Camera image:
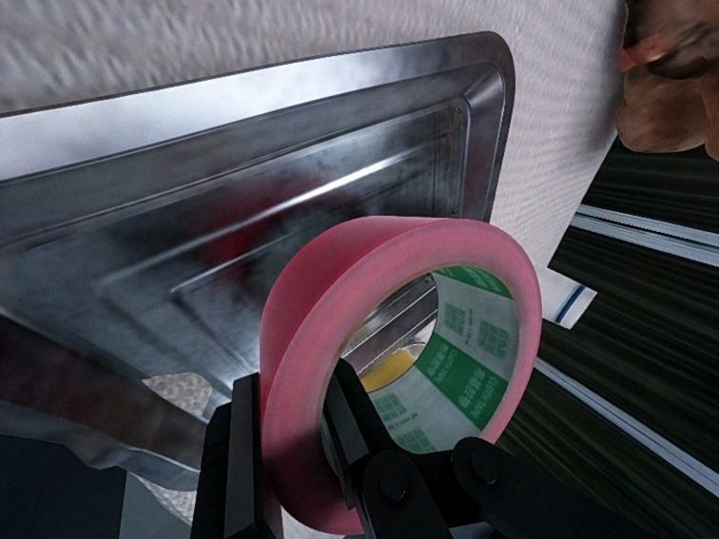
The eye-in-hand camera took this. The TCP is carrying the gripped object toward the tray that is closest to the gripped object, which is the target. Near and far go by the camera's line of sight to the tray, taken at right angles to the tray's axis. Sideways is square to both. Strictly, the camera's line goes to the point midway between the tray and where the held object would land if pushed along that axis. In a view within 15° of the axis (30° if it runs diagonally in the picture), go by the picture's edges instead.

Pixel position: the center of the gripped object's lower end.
(375, 323)

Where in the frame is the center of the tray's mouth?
(362, 281)

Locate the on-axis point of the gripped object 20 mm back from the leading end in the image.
(398, 345)

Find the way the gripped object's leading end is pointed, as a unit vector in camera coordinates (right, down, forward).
[-0.42, -0.21, 0.88]

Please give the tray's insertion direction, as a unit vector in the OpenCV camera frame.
[-0.58, -0.44, 0.68]

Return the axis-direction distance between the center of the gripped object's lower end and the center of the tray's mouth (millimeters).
26 mm

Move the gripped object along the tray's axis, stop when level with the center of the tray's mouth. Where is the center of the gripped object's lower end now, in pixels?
(347, 295)

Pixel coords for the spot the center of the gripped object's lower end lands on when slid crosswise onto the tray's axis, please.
(393, 306)

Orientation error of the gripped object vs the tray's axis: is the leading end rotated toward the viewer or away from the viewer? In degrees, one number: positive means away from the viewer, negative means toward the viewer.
20

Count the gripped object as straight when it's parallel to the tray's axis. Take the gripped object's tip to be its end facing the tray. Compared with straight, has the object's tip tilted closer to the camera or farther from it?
Farther from the camera.

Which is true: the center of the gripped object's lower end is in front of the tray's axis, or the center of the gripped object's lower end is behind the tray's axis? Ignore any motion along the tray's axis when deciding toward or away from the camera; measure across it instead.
in front

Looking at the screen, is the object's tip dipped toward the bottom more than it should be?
Yes
